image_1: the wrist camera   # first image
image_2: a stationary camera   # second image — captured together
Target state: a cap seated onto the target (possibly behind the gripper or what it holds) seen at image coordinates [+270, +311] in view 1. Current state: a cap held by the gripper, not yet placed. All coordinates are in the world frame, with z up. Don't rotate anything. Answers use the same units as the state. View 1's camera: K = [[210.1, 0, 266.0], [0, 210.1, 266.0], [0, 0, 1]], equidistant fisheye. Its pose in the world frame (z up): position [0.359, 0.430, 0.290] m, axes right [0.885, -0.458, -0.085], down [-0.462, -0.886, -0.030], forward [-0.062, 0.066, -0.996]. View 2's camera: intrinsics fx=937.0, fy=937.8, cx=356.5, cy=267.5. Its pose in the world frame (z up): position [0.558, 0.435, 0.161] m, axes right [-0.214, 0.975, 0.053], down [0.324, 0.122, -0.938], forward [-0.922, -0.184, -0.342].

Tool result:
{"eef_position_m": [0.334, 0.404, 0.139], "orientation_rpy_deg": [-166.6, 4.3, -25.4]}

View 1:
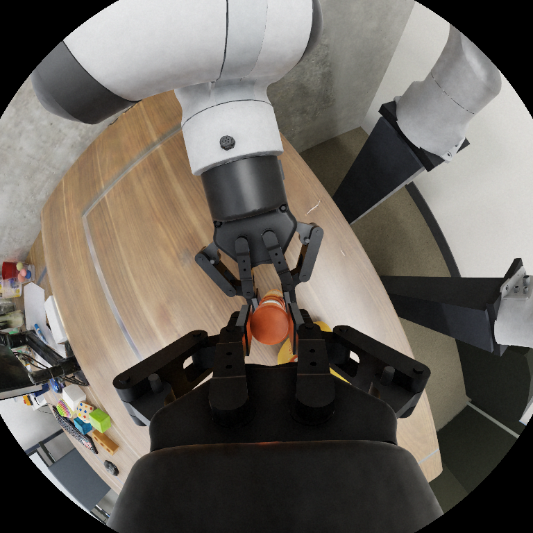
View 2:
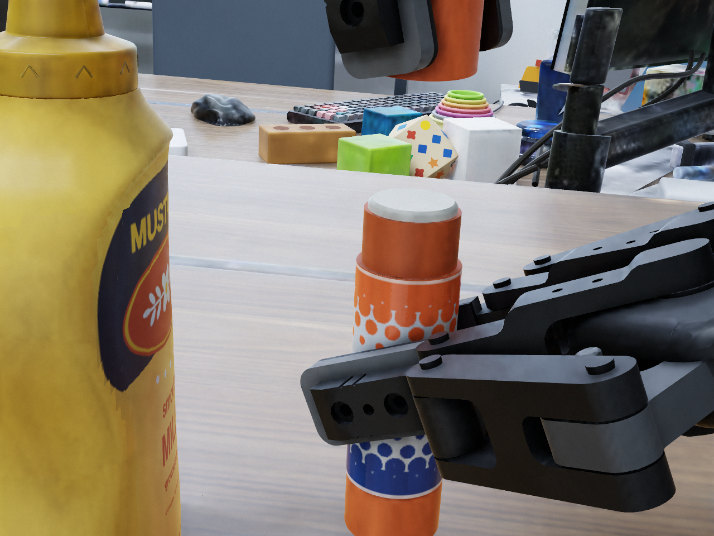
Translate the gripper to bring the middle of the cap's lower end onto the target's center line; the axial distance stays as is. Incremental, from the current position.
[-0.001, 0.001, 0.000]
